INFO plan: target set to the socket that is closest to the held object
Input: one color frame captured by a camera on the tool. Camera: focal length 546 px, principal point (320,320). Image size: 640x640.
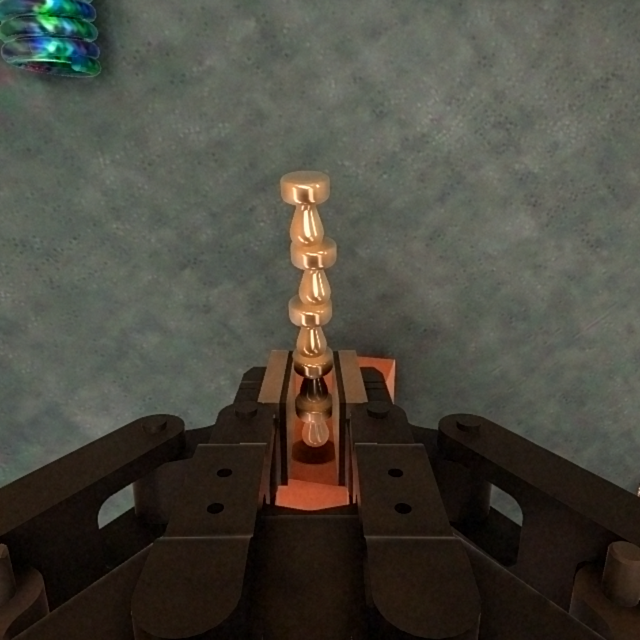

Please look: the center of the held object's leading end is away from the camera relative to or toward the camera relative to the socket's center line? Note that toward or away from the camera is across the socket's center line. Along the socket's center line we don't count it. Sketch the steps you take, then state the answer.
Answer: Leading end at (315,440), socket at (314,450)
Gap along the axis ≈ 5.9 mm
Pushed straight in, it lands at (315,456)
Its miss has a component of 6.1 px toward the camera
Scale that way ≈ 1.68 px/mm
Offset = 6.1 / 1.68 = 3.6 mm
=> toward
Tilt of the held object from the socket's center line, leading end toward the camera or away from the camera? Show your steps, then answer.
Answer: If it were straight, the held object would be seen about 60° from end-on
It's seen about 46° from end-on
Its back end leans 60 - 46 = 14° toward the camera, so its leading end points away from the camera
=> away
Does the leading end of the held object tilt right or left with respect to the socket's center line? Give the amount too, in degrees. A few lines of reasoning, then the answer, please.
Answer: Leading end at (315,440)
50 mm back along its center line: (310,299)
If it were straight, that would be at (314,282)
The difference has a component of 3.9 px left
At about 3.67 px/mm, that's 3.9 / 3.67 = 1.1 mm
Its back end leans asin(1.1 / 50) = 1° that way, so its leading end points right
=> right, 1°
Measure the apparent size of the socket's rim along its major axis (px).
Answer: 49 px
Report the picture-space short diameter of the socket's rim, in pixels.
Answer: 26 px
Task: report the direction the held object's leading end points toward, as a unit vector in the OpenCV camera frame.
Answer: [0.02, 0.85, 0.52]
